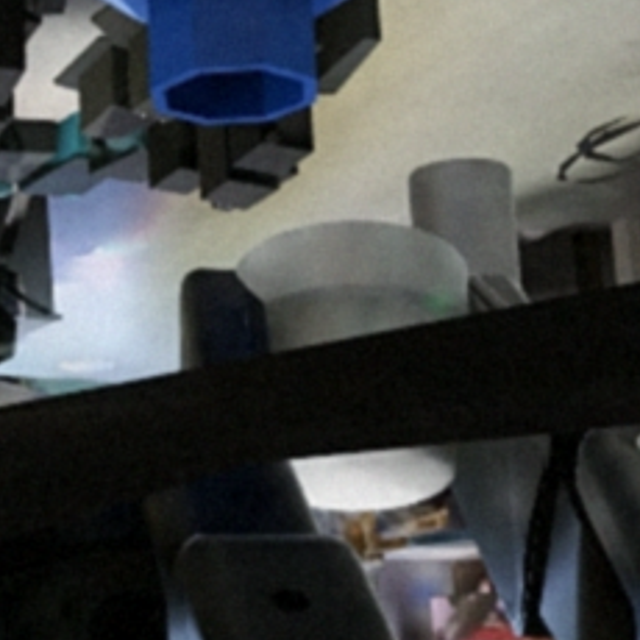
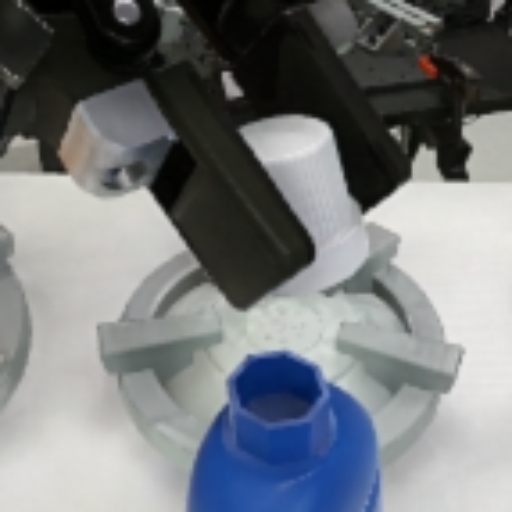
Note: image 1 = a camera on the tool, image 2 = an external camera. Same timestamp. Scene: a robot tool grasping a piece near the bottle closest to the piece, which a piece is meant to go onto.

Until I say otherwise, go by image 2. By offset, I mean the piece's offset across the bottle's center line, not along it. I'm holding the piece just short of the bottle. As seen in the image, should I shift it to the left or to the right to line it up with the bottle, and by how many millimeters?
To the left, 4 mm
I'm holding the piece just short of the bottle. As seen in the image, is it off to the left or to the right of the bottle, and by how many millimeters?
To the right, 4 mm
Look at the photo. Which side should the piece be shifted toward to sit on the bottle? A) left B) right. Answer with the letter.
A
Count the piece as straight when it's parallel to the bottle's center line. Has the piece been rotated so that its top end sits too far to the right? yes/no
no
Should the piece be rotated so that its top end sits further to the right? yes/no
yes
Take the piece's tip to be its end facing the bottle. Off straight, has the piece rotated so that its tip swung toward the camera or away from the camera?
Toward the camera
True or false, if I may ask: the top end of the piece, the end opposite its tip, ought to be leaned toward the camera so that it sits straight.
True
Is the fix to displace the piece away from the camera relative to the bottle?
No
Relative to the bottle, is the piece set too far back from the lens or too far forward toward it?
Too far back from the lens, 11 mm.
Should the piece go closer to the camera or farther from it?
Closer
